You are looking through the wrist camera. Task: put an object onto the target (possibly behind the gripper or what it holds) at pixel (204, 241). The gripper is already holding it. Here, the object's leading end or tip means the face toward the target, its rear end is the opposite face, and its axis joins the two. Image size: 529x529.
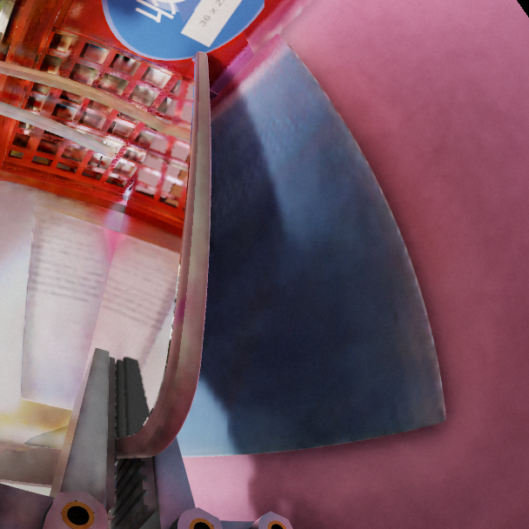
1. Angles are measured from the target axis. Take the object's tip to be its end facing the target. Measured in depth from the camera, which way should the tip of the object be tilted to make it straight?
Away from the camera
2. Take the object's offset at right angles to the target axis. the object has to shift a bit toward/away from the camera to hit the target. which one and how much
toward, 7.5 mm
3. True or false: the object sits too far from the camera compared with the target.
True
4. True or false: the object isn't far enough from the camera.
False
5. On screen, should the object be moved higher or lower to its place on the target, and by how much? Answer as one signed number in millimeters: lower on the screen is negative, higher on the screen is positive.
+8.3 mm
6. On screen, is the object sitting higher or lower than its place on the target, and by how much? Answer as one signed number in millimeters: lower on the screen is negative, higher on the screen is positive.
-8.3 mm
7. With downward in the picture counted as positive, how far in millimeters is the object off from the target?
+8.3 mm
